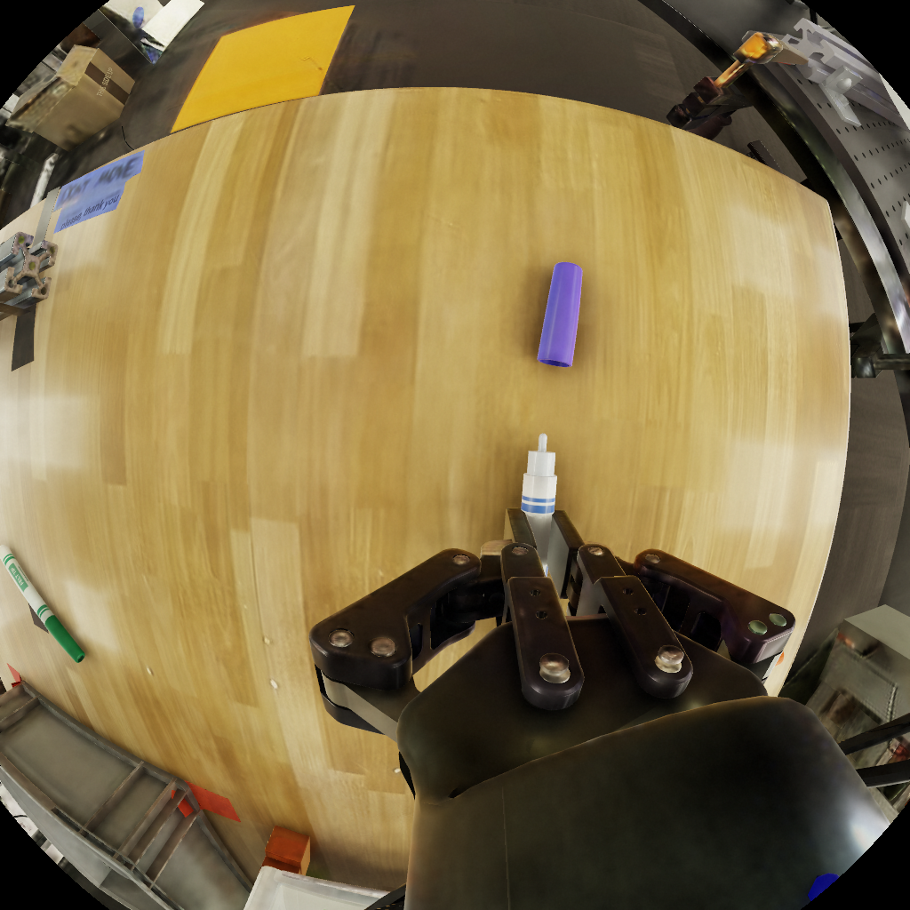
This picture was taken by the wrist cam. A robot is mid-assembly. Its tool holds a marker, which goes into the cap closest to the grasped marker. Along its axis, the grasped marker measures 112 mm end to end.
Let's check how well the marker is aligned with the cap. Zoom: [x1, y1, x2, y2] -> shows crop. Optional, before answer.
[400, 320, 640, 560]
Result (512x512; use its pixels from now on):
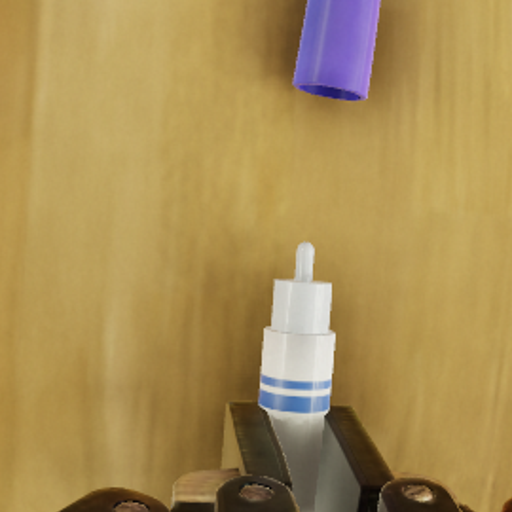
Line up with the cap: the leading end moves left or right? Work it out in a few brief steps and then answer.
Leading end at (306, 241), cap at (329, 92)
Gap along the axis ≈ 30.2 mm
Pushed straight in, it lands at (333, 90)
Its miss has a component of 3.2 px right
Scale that way ≈ 5.06 px/mm
Offset = 3.2 / 5.06 = 0.6 mm
Answer: Left
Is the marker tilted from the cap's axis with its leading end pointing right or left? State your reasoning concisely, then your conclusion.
Leading end at (306, 241)
30 mm back along its center line: (295, 393)
If it were straight, that would be at (275, 391)
The difference has a component of 19.7 px right
At about 5.02 px/mm, that's 19.7 / 5.02 = 3.9 mm
Its tail end leans asin(3.9 / 30) = 7° that way, so its leading end points left
Answer: Left
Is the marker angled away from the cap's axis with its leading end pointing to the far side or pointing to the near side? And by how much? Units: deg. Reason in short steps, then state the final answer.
Leading end at (306, 241)
30 mm back along its center line: (295, 393)
If it were straight, that would be at (275, 391)
The difference has a component of 0.1 px to the near side
At about 0.96 px/mm, that's 0.1 / 0.96 = 0.1 mm
Its tail end leans asin(0.1 / 30) = 0° that way
Answer: 0°
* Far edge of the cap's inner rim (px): (328, 97)
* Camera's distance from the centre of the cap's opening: 17.0 cm
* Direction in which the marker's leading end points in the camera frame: [0.05, -1.00, -0.08]
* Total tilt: 8°
